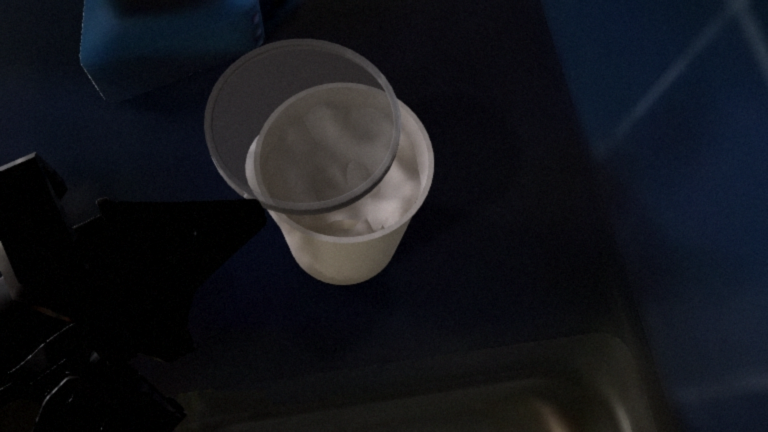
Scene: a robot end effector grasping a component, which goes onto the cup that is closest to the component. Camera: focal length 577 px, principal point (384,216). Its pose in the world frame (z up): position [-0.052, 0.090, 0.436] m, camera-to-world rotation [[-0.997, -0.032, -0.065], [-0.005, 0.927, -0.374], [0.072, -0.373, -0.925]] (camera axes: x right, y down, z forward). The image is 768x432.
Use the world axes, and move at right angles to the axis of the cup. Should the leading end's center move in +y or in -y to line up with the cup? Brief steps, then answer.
Move right ≈ 23.5 mm, along [-1.00, -0.08, 0.00]
Move away from the camera ≈ -13.6 mm, along [0.08, -1.00, 0.00]
y: 23.5 × -0.08 + -13.6 × -1.0 = 11.7 mm
=> +y
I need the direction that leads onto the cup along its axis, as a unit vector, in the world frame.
[0.00, 0.00, -1.00]
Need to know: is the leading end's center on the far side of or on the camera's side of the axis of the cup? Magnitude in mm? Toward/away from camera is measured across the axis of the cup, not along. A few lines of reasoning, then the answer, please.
Leading end at (305,126), cup at (345,158)
Gap along the axis ≈ 16.5 mm
Pushed straight on, it lands at (306,139)
Its miss has a component of 19.3 px away from the camera
Scale that way ≈ 1.41 px/mm
Offset = 19.3 / 1.41 = 13.7 mm
=> 13.7 mm to the far side
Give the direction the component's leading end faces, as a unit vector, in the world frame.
[0.02, -0.02, -1.00]
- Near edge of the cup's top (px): (349,243)
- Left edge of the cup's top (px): (253,161)
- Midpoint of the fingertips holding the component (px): (262,208)
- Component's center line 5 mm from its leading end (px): (304,122)
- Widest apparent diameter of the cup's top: 181 px
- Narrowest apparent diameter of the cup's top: 160 px
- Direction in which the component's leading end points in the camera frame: [-0.09, 0.36, 0.93]
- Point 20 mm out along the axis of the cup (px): (345,142)
